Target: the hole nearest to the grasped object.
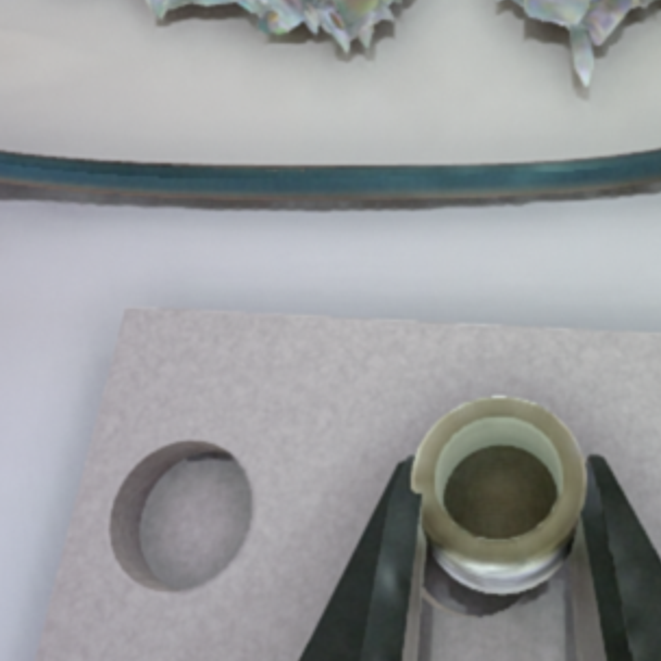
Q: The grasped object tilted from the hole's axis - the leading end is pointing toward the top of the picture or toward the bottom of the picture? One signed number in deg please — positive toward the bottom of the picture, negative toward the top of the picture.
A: 12
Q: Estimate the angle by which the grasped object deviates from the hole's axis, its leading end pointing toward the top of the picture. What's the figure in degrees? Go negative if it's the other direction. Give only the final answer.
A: -12
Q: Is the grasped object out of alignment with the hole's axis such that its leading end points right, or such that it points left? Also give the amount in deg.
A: Left, 3°
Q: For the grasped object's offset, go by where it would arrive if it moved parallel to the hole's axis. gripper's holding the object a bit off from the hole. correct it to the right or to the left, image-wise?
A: to the left
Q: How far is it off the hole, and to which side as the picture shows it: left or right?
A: 3.5 mm to the right
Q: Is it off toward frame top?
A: Yes
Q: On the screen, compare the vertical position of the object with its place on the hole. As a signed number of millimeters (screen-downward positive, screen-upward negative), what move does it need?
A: +1.0 mm
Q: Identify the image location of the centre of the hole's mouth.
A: [473, 535]
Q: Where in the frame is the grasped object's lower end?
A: [502, 518]
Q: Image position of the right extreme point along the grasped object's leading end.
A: [577, 519]
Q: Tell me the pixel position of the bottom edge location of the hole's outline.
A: [472, 617]
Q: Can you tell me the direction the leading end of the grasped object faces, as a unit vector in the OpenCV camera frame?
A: [0.02, 0.57, 0.82]
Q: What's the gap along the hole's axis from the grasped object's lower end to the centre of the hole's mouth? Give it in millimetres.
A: Hard to tell from nearly end-on: probably 5 to 16 mm. A side view would help.
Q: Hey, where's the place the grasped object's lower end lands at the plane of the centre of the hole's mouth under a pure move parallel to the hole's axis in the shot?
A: [507, 524]
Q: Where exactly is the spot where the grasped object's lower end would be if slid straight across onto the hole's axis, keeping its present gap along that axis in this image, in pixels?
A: [465, 529]
